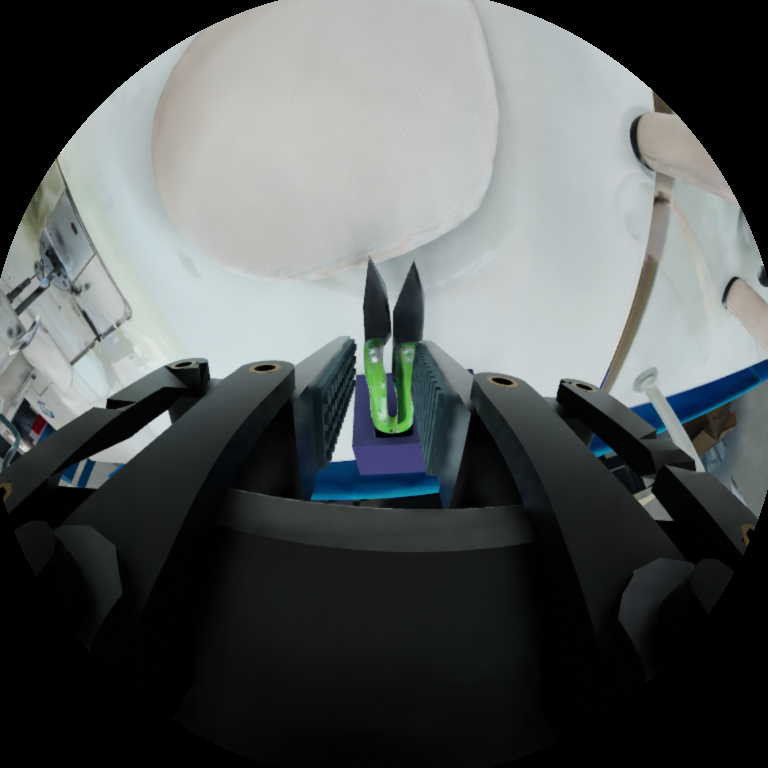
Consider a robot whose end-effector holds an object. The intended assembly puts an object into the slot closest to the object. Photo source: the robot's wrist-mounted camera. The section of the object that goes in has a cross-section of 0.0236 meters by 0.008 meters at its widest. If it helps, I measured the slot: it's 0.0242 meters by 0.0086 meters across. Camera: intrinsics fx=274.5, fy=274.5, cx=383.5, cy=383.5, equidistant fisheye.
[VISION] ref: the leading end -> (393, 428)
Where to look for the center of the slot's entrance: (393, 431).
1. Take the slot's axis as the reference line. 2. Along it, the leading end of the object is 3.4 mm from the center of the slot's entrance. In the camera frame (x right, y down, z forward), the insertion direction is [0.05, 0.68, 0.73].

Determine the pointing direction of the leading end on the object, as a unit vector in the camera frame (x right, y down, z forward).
[0.05, 0.63, 0.78]
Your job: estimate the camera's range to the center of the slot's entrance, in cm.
16.7 cm
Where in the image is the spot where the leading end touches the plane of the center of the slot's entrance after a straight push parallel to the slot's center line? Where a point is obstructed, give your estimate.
(393, 431)
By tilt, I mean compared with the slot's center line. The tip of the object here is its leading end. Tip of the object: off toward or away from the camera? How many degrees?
Away, 4°
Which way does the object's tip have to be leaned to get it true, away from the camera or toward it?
Toward
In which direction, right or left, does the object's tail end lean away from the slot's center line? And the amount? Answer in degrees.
0 deg
